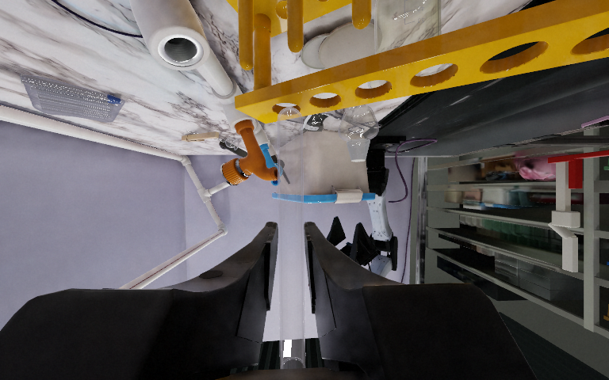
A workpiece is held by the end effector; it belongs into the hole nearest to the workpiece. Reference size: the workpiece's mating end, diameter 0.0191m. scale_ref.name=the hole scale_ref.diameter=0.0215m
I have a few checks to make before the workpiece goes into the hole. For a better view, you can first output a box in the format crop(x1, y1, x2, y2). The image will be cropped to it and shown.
crop(220, 80, 350, 210)
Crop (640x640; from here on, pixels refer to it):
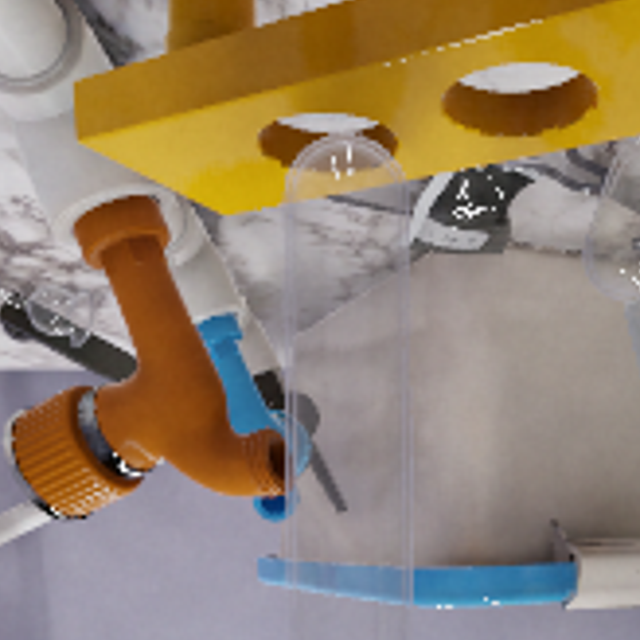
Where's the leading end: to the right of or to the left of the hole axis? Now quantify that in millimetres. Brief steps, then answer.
Leading end at (345, 139), hole at (328, 145)
Gap along the axis ≈ 0.4 mm
Pushed straight in, it lands at (345, 137)
Its miss has a component of 17.3 px to the right
Scale that way ≈ 6.38 px/mm
Offset = 17.3 / 6.38 = 2.7 mm
Final answer: 2.7 mm right
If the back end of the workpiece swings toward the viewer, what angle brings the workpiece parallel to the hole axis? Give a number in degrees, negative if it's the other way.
0
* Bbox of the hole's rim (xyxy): [258, 114, 396, 172]
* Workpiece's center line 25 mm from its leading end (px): (347, 300)
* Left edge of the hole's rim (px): (258, 144)
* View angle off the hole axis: 67 deg
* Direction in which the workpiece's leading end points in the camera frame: [-0.01, -1.00, 0.00]
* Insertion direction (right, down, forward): [-0.01, -1.00, -0.01]
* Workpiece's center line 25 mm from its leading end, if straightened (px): (347, 300)
